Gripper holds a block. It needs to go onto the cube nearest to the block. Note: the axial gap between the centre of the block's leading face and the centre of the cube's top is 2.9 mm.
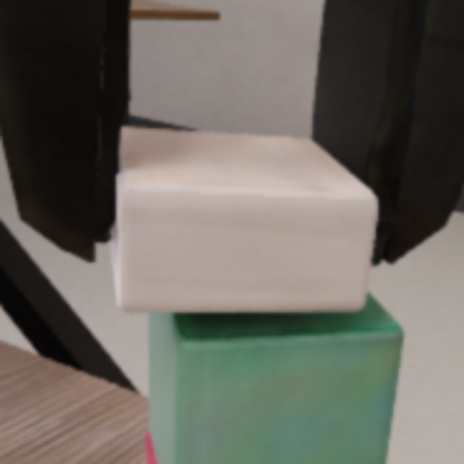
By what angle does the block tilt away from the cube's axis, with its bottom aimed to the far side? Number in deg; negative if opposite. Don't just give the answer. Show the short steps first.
If it were straight, the block would be seen about 69° from end-on
It's seen about 69° from end-on
Its top leans 69 - 69 = 0°
Answer: 0
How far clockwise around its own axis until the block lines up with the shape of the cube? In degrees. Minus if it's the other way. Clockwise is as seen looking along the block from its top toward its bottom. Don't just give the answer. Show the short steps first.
Across its bottom, its midline runs from (111, 269) to (331, 271)
Matched to the cube, that would run from (111, 270) to (329, 269)
So it's rolled about 2° clockwise
Answer: -2
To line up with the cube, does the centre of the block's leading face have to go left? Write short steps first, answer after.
Bottom at (226, 270), cube at (270, 289)
Gap along the axis ≈ 2.9 mm
Pushed straight on, it lands at (224, 290)
Its miss has a component of 45.3 px left
Scale that way ≈ 7.45 px/mm
Offset = 45.3 / 7.45 = 6.1 mm
Answer: No
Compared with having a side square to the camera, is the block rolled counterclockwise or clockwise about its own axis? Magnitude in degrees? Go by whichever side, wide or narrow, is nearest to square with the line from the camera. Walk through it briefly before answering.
Across its bottom, its midline runs from (111, 269) to (331, 271)
Square to the camera, that would run from (112, 261) to (334, 278)
So it's rolled about 11° counterclockwise
Answer: 11° counterclockwise
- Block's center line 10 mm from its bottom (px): (231, 197)
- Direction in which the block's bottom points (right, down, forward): [-0.12, 0.91, 0.39]
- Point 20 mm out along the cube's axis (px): (282, 143)
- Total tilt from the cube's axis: 1°
